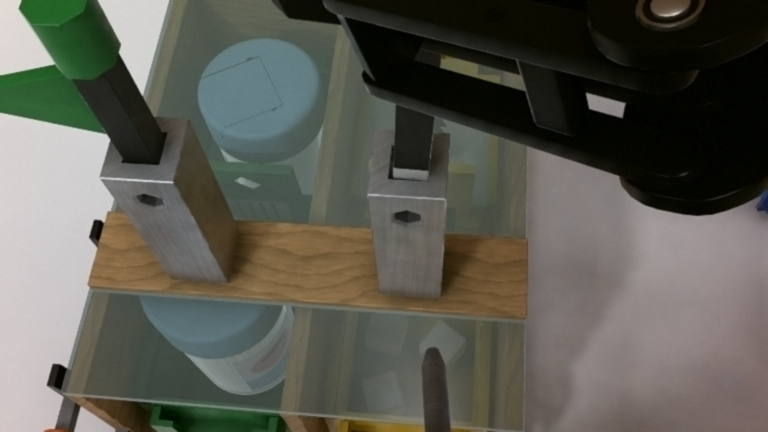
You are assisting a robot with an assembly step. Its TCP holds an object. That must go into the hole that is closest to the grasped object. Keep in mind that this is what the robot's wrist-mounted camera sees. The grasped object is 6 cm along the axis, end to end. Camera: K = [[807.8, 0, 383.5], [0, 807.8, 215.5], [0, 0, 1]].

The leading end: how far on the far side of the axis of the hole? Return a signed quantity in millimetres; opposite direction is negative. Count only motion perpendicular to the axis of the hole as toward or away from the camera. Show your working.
Leading end at (432, 350), hole at (407, 218)
Gap along the axis ≈ 34.8 mm
Pushed straight in, it lands at (440, 224)
Its miss has a component of 3.1 px away from the camera
Scale that way ≈ 1.7 px/mm
Offset = 3.1 / 1.7 = 1.8 mm
So: 1.8
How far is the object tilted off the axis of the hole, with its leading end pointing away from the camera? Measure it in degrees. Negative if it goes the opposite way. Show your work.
If it were straight, the object would be seen about 72° from end-on
It's seen about 54° from end-on
Its tail end leans 72 - 54 = 18° toward the camera, so its leading end points away from the camera
So: 18
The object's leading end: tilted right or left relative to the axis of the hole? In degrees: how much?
6 deg left
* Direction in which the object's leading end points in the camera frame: [-0.01, -0.70, 0.71]
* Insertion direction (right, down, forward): [0.09, -0.89, 0.45]
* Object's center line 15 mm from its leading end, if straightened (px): (428, 410)
